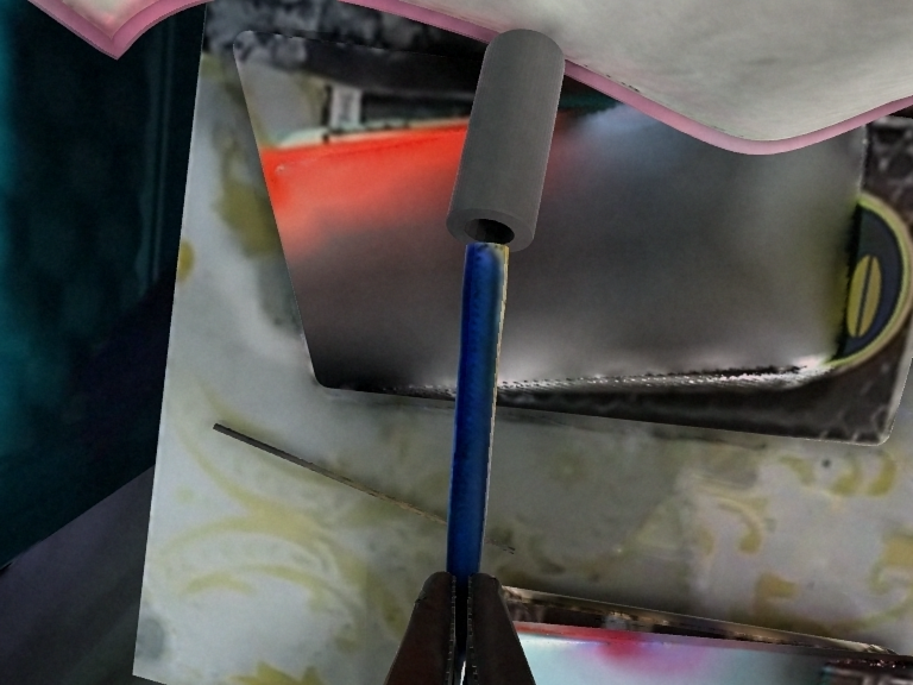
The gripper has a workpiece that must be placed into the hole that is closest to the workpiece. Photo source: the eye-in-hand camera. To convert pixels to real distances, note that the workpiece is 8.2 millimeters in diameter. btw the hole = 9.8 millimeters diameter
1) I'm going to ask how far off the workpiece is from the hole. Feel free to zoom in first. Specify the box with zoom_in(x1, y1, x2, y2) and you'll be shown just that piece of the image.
zoom_in(340, 160, 580, 400)
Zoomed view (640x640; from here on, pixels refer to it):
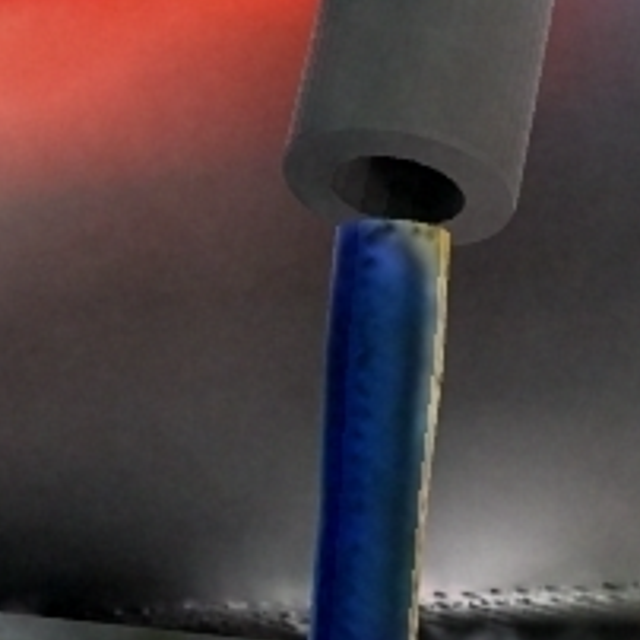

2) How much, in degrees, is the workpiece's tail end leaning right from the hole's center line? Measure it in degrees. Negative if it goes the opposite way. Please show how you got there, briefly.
Leading end at (392, 232)
20 mm back along its center line: (370, 519)
If it were straight, that would be at (336, 505)
The difference has a component of 37.7 px right
At about 14.8 px/mm, that's 37.7 / 14.8 = 2.5 mm
Its tail end leans asin(2.5 / 20) = 7° that way, so its leading end points left
So: 7

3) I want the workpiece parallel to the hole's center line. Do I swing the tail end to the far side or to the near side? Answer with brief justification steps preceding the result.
If it were straight, the workpiece would be seen about 64° from end-on
It's seen about 77° from end-on
Its tail end leans 77 - 64 = 13° to the far side, so its leading end points to the near side
So: near side

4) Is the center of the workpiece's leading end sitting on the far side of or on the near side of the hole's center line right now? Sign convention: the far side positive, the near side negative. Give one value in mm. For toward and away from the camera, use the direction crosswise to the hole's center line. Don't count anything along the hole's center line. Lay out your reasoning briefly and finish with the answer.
Leading end at (392, 232), hole at (397, 192)
Gap along the axis ≈ 4.1 mm
Pushed straight in, it lands at (403, 179)
Its miss has a component of 13.4 px to the near side
Scale that way ≈ 6.71 px/mm
Offset = 13.4 / 6.71 = 2.0 mm
So: -2.0
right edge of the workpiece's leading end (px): (450, 236)
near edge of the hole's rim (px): (404, 158)
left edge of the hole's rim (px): (329, 178)
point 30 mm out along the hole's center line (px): (313, 596)
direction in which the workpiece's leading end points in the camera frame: [0.08, -1.00, 0.04]
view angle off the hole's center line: 63 deg
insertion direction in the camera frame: [0.20, -0.94, 0.26]
